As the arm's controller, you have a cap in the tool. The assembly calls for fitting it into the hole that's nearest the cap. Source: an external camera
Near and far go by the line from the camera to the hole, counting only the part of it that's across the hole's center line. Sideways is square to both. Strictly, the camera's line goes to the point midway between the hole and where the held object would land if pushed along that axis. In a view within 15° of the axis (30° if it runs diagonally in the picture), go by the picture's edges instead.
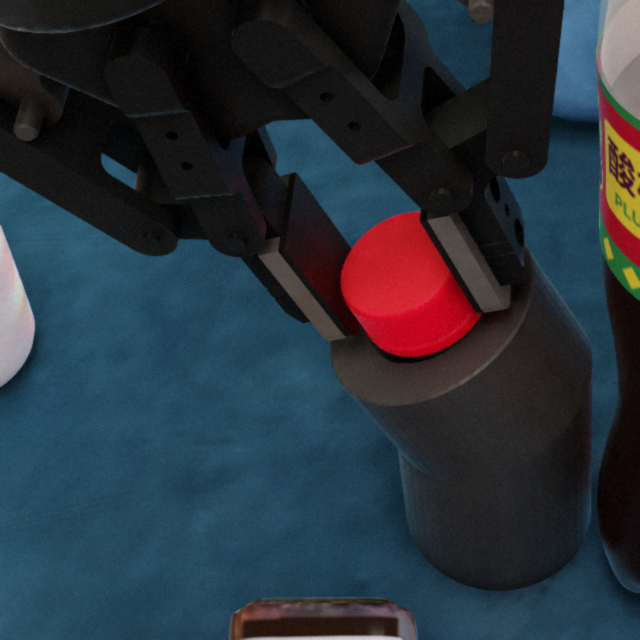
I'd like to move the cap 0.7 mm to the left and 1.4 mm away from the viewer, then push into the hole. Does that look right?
Not yet. Swing the cap's rear end 3° to the left and 8° away from the viewer, pivoting on its leading end. Then make that move, and push it straight in.
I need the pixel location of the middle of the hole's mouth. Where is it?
[428, 308]
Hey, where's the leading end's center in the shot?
[426, 301]
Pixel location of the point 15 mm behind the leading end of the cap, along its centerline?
[402, 265]
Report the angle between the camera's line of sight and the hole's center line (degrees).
50°
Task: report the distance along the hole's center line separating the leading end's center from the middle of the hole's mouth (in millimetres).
3.2 mm
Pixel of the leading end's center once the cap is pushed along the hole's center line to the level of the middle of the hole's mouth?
[433, 310]
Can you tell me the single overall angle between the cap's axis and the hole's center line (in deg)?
9°
